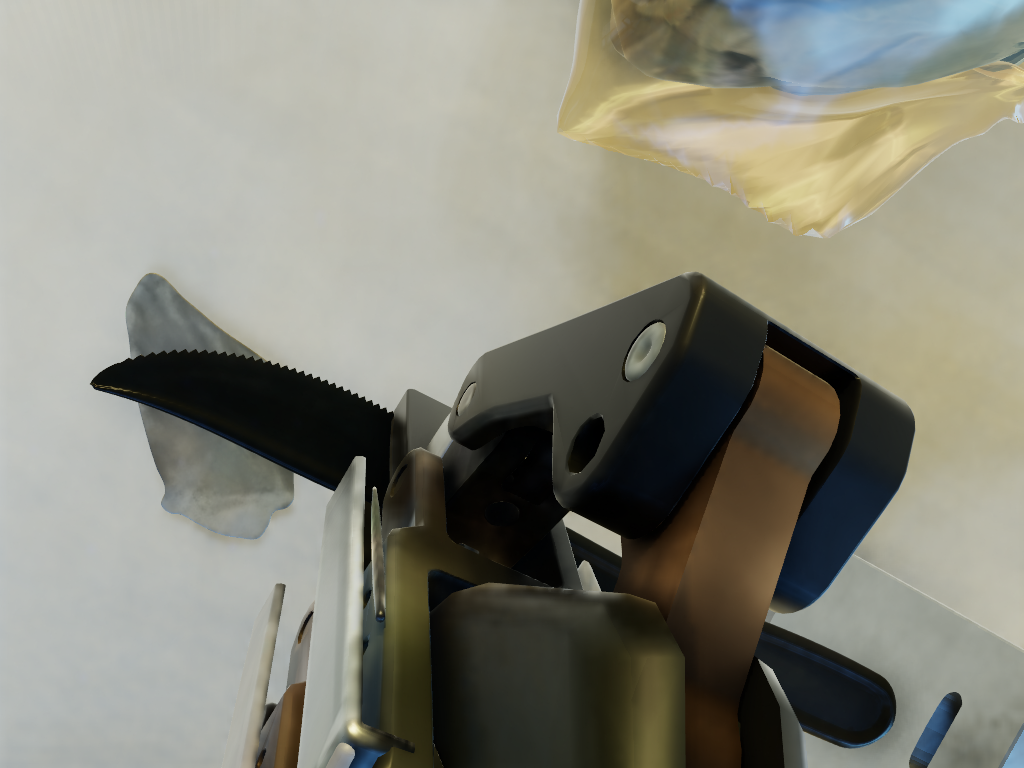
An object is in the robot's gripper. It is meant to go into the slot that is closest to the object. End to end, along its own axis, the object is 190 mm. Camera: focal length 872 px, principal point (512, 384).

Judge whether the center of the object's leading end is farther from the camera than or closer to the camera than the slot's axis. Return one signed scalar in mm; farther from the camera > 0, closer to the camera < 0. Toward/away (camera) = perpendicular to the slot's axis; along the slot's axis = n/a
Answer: 4.9

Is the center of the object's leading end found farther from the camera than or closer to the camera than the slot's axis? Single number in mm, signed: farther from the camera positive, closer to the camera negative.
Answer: 4.9

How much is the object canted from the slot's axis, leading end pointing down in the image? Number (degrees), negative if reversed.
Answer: 1

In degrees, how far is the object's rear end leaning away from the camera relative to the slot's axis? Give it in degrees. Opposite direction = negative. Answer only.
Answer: 1

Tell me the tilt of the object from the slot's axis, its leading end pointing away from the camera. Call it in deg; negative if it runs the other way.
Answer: -1
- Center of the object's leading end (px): (889, 724)
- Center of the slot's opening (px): (934, 732)
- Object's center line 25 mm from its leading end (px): (808, 684)
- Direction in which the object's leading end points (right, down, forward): [0.85, 0.46, 0.25]
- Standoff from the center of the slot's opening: 8.3 mm
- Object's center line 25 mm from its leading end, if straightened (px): (808, 685)
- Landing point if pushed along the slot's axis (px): (914, 736)
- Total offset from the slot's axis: 5.6 mm
